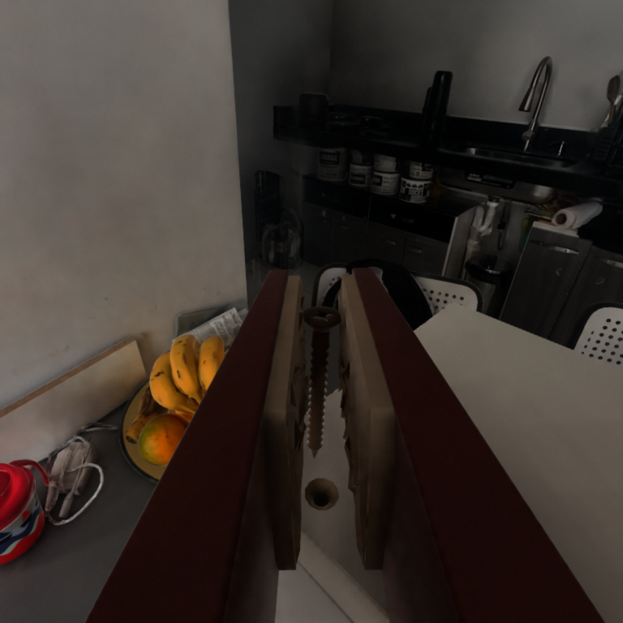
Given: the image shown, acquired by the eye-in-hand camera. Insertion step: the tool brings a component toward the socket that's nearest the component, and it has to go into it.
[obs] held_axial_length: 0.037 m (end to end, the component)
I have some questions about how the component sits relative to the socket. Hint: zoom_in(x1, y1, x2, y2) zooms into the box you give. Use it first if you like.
zoom_in(220, 350, 450, 580)
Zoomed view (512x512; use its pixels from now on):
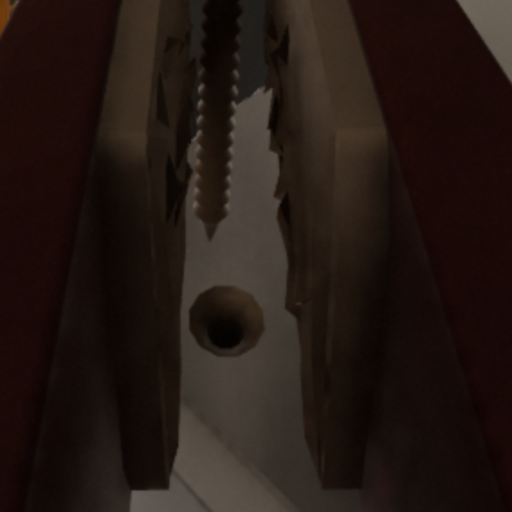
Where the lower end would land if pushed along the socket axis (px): (206, 283)
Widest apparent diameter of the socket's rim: 65 px
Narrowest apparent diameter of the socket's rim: 60 px
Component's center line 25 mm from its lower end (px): (220, 39)
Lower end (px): (209, 243)
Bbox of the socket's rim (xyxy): [194, 290, 258, 350]
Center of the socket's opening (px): (226, 319)
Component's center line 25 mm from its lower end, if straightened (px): (221, 55)

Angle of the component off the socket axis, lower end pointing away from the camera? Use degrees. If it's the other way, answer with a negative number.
-5

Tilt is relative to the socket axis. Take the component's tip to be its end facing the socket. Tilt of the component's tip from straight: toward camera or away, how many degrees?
Toward, 5°

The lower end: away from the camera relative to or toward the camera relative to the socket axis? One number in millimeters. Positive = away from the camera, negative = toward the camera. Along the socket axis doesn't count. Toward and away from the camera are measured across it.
3.9

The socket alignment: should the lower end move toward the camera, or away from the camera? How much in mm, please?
Toward, 3.9 mm
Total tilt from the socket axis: 5 degrees
